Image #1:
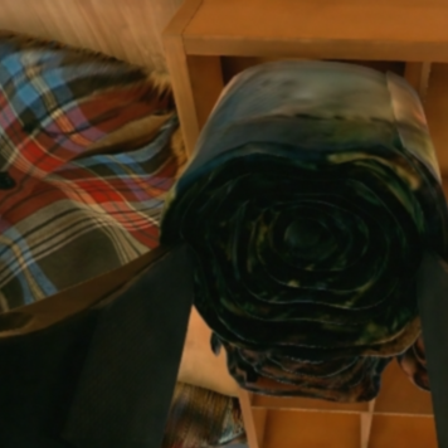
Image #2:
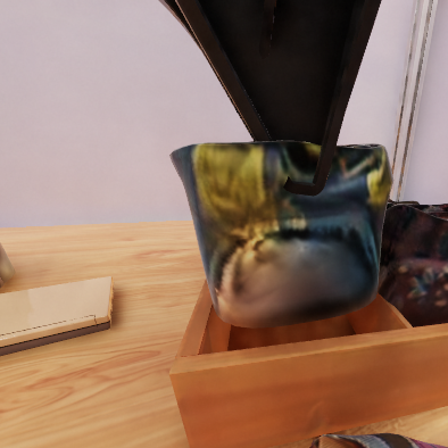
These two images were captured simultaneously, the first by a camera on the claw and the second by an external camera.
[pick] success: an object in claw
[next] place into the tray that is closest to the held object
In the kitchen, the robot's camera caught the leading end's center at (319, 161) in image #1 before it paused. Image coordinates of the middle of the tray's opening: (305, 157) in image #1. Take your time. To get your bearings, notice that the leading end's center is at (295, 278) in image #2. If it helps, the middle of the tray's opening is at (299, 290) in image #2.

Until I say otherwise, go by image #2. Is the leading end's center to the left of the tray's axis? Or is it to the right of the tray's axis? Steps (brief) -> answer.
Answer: Leading end at (295, 278), tray at (299, 290)
Gap along the axis ≈ 4.4 mm
Pushed straight in, it lands at (295, 285)
Its miss has a component of 3.7 px left
Scale that way ≈ 1.9 px/mm
Offset = 3.7 / 1.9 = 1.9 mm
=> left
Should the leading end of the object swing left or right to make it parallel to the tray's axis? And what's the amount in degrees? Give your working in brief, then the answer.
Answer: Leading end at (295, 278)
50 mm back along its center line: (287, 178)
If it were straight, that would be at (296, 178)
The difference has a component of 8.9 px left
At about 2.27 px/mm, that's 8.9 / 2.27 = 3.9 mm
Its rear end leans asin(3.9 / 50) = 4° that way, so its leading end points right
=> left, 4 degrees
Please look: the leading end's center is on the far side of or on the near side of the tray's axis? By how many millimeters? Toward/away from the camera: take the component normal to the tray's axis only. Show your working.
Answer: Image #2: leading end at (295, 278), tray at (299, 290)
Image #1: leading end at (319, 161), tray at (305, 157)
Let g be the gap along the axis, d the offset away from image #2's camera, and s the offset to the right in image #2
s ≈ -2.0 mm
In image #2 it looks 6.6 mm out along the axis: 0.87 g + 0.49 d = 6.6
In image #1 it looks 5.6 mm across the axis (right is positive): 1.0 d - 0.03 s = 5.6
Solving: g = 4.5 mm, d = 5.5 mm
=> far side, 5.5 mm
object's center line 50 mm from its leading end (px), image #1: (311, 246)
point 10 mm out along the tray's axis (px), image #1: (303, 172)
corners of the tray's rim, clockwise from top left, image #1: (184, 52), (424, 60), (397, 236), (217, 228)
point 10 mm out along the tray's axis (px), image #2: (299, 273)
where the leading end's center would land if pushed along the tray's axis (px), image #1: (320, 155)
